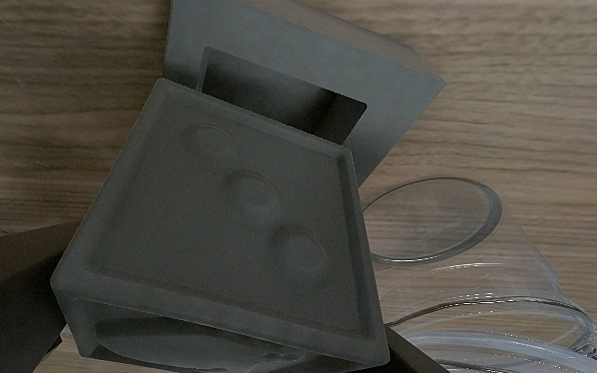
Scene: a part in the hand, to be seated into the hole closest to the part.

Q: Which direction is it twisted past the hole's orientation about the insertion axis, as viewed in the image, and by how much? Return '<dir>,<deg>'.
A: clockwise,3.0

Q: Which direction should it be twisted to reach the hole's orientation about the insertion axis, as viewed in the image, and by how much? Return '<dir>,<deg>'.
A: counterclockwise,3.0

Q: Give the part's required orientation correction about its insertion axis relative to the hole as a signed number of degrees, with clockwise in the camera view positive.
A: -3.0°

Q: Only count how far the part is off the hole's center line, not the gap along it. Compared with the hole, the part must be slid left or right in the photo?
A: Right

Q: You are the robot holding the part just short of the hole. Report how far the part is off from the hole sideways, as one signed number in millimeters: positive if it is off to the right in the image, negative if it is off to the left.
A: -9.2 mm

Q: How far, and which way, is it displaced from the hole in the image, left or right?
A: 9.2 mm left

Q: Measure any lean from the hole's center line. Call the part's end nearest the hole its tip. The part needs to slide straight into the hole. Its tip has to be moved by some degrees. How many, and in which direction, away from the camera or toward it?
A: 6.1 degrees, away from the camera.
